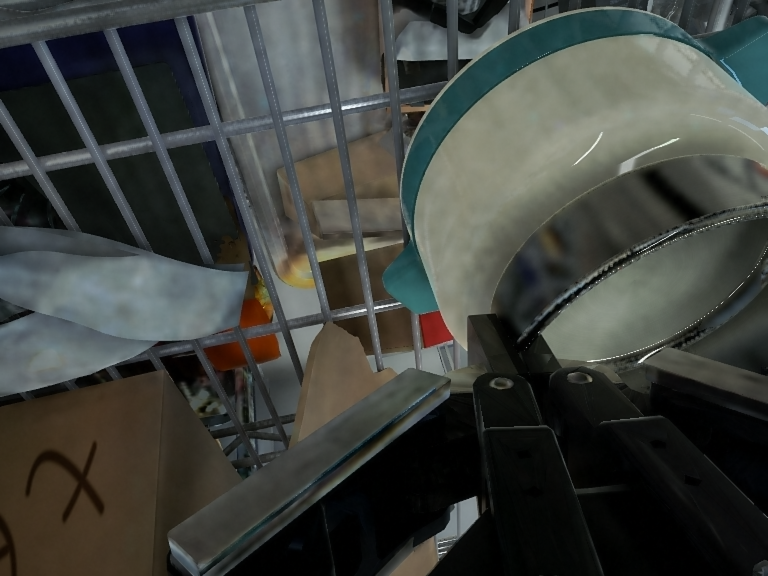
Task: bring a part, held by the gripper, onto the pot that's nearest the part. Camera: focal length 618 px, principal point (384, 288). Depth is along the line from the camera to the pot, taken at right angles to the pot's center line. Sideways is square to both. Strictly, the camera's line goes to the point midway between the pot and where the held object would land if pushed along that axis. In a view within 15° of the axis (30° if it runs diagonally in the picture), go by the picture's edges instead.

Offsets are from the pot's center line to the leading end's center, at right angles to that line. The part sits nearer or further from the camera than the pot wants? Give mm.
Nearer, 17 mm.
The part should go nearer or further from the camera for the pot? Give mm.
Further, 17 mm.
